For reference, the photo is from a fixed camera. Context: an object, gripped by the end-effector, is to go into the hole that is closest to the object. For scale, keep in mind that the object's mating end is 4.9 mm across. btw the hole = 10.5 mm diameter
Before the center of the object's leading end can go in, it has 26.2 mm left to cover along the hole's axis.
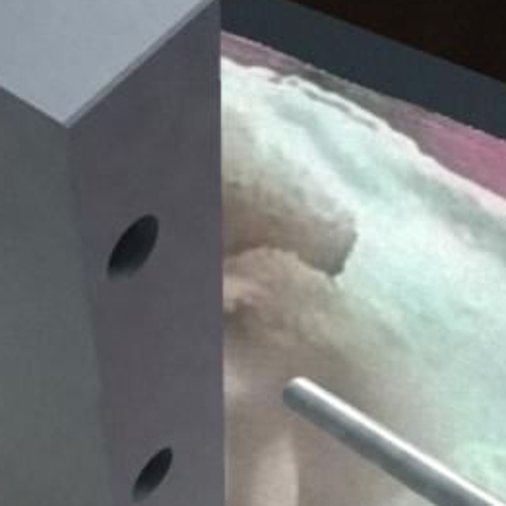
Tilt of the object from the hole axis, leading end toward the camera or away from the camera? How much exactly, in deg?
away, 2°
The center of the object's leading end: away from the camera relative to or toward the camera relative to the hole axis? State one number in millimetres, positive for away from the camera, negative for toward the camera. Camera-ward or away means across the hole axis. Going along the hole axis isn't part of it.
8.1
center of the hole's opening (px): (133, 249)
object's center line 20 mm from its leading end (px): (414, 468)
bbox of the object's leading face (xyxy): [279, 373, 300, 404]
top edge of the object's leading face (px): (299, 373)
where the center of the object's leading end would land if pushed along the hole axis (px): (136, 290)
